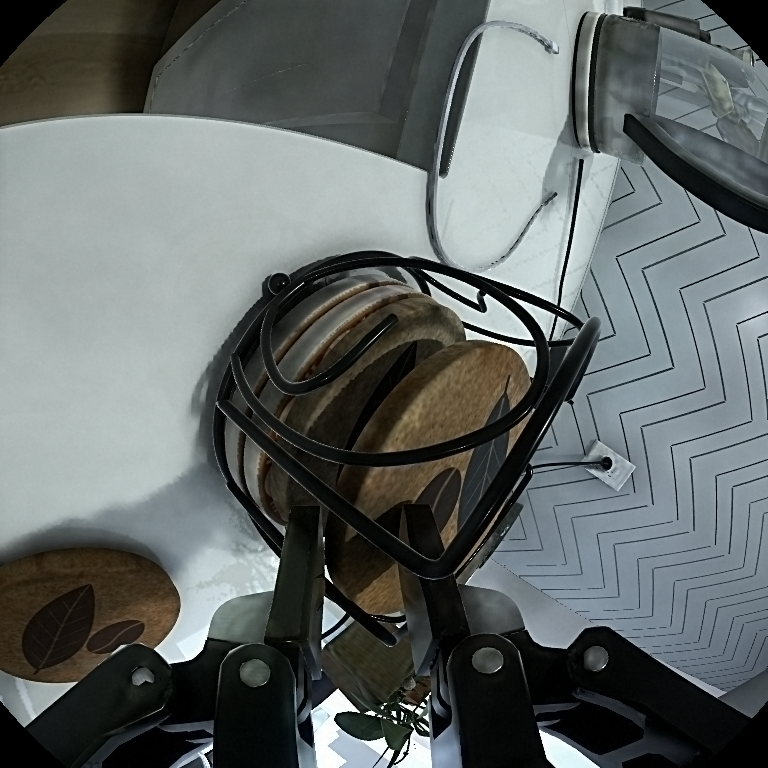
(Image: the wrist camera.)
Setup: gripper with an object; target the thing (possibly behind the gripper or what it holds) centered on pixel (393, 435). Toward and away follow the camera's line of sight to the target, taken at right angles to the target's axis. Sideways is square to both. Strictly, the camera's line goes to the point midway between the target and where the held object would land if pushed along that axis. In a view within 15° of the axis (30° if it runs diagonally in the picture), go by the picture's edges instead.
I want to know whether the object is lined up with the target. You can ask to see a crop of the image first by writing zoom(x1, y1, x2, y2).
zoom(170, 260, 620, 710)
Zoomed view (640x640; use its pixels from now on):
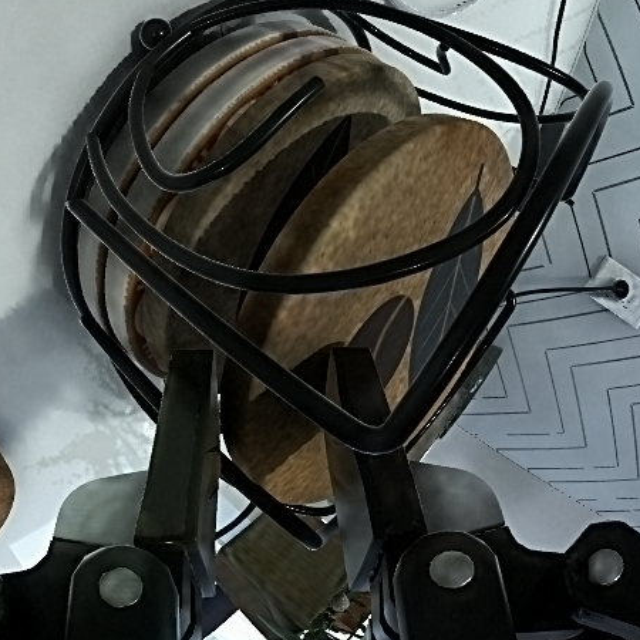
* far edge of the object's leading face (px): (448, 350)
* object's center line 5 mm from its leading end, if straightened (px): (407, 330)
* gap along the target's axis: 26 mm

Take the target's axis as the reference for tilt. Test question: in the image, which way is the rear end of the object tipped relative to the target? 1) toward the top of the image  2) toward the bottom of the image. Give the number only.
1

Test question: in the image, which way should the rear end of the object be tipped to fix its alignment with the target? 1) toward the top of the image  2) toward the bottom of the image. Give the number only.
2
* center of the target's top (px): (318, 248)
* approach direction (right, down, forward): [-0.75, -0.47, 0.48]
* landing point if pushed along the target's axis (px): (307, 261)
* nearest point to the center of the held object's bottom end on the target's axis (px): (401, 305)
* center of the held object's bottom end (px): (390, 319)

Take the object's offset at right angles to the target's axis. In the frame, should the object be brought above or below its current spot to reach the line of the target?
Above
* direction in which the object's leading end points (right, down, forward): [-0.68, -0.27, 0.68]

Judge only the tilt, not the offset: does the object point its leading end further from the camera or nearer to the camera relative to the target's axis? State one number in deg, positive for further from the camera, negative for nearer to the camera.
16

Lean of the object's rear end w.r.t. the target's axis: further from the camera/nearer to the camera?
nearer
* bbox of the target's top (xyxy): [165, 66, 422, 397]
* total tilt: 17 deg
